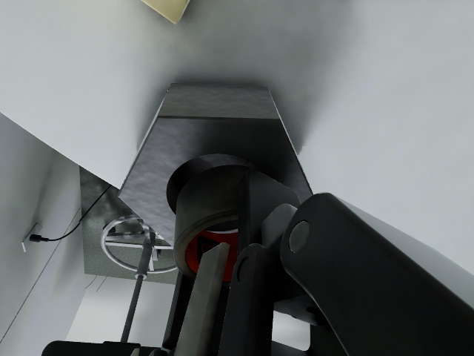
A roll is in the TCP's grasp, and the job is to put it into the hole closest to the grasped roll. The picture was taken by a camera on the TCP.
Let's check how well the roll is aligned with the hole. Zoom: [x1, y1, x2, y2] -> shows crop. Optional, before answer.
[90, 70, 320, 300]
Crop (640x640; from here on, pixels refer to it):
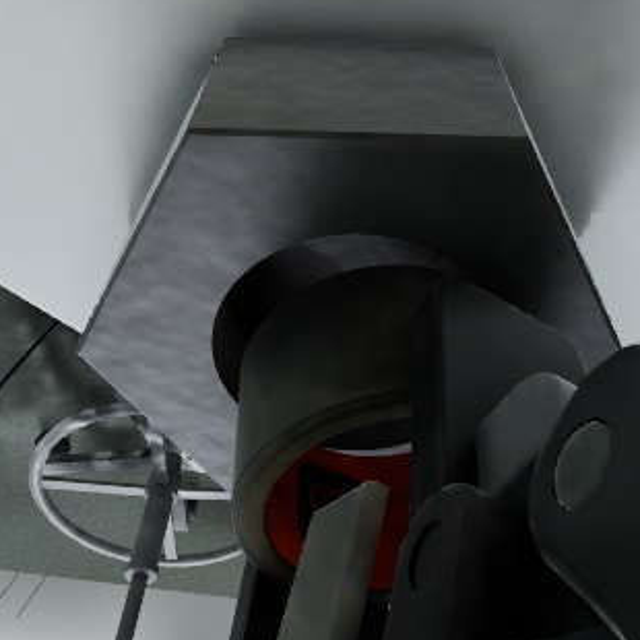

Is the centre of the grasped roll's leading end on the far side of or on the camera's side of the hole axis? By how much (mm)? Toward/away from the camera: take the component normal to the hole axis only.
2.8 mm to the far side

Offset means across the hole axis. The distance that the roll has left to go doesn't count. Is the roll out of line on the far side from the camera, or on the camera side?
On the far side from the camera, 2.8 mm.
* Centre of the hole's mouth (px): (357, 355)
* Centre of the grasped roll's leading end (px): (384, 379)
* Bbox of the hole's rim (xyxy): [212, 234, 499, 450]
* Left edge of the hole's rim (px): (211, 357)
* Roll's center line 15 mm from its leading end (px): (395, 450)
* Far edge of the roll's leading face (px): (384, 471)
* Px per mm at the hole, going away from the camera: 4.6
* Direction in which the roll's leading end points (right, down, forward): [-0.13, -0.61, 0.78]
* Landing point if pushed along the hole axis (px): (384, 367)
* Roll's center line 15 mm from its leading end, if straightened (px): (387, 450)
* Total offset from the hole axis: 5.2 mm
